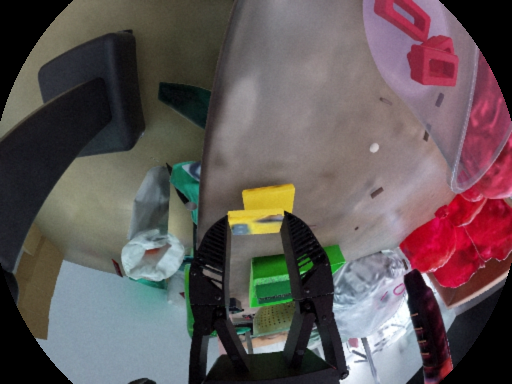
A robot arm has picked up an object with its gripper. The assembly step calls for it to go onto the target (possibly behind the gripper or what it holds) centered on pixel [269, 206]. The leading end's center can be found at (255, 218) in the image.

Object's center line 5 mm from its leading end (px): (255, 224)
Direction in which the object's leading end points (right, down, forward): [-0.06, -0.82, 0.57]
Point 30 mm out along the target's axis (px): (277, 238)
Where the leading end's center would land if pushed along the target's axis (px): (254, 211)
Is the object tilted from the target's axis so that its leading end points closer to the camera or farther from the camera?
Closer
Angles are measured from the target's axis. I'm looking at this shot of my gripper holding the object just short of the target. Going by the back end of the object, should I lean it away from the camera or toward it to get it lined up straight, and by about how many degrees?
Toward the camera, 9.3°
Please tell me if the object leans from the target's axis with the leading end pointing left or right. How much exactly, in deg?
5.6° right
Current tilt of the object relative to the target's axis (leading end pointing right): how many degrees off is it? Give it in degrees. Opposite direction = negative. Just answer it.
5.6
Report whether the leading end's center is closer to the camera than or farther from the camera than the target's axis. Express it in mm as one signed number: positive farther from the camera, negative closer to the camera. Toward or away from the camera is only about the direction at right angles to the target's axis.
2.6
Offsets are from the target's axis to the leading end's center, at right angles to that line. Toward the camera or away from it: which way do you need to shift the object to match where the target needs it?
Toward
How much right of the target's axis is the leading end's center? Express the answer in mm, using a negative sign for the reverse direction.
-13.0
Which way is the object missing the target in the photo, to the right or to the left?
It's missing it to the left.
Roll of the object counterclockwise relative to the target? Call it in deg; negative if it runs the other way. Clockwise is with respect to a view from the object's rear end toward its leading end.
-2.4
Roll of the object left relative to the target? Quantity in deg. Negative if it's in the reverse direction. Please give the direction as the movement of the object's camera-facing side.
-2.4
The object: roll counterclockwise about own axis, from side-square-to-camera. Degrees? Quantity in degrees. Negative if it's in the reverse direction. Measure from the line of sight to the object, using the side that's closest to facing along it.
-1.6
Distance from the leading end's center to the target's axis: 13.2 mm
